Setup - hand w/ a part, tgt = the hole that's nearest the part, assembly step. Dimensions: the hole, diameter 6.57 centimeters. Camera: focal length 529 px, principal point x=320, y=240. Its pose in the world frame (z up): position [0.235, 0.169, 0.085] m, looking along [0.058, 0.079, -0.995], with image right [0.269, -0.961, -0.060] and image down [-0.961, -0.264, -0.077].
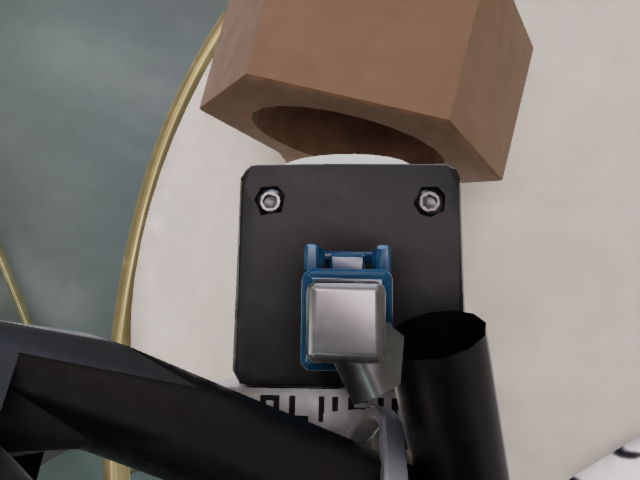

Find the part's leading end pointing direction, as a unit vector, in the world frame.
[0.96, 0.27, -0.01]
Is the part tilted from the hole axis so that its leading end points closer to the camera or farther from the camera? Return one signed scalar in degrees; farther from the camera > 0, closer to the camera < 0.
+1
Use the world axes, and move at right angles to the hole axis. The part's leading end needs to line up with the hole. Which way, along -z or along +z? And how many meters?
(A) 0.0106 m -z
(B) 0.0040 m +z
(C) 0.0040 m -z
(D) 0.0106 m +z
D
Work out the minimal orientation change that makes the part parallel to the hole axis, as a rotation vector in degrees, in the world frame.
[0, 0, -15]
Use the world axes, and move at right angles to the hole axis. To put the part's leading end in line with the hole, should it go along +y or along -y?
+y
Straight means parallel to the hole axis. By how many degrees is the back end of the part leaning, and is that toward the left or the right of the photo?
14°, toward the right.
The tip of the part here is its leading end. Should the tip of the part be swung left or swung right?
It should be swung right.
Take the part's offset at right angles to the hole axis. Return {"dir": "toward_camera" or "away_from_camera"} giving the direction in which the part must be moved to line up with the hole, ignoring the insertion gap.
{"dir": "toward_camera"}
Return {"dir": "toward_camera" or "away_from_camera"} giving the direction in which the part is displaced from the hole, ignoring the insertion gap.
{"dir": "away_from_camera"}
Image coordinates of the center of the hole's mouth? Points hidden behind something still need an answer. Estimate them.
x=347, y=144
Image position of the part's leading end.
x=345, y=169
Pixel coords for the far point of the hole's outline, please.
x=342, y=164
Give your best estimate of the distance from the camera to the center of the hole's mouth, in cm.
18.1 cm
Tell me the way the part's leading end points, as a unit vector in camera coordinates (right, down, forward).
[0.00, -1.00, 0.08]
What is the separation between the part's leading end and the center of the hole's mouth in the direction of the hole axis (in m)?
0.0061 m
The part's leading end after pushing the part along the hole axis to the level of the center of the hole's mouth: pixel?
x=350, y=153
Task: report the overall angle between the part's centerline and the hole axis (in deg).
15°
